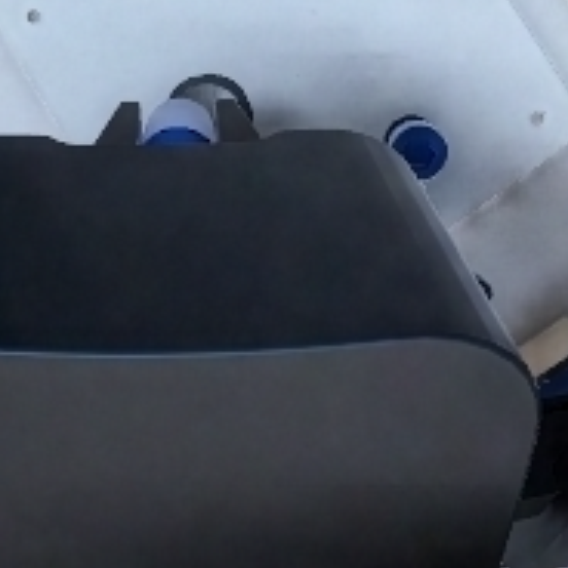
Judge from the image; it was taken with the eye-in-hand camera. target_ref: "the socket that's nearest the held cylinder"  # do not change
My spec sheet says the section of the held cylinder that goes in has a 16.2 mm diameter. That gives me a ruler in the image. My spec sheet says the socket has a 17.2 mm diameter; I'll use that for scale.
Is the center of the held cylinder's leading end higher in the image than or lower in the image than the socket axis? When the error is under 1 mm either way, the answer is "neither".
lower
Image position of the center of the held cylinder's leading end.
[179, 131]
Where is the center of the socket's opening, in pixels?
[207, 118]
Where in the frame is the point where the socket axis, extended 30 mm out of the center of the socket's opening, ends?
[189, 136]
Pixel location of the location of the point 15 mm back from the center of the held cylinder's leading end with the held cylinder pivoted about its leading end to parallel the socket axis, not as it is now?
[169, 140]
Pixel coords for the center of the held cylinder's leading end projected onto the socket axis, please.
[205, 121]
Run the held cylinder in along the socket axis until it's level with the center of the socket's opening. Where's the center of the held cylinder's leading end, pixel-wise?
[182, 128]
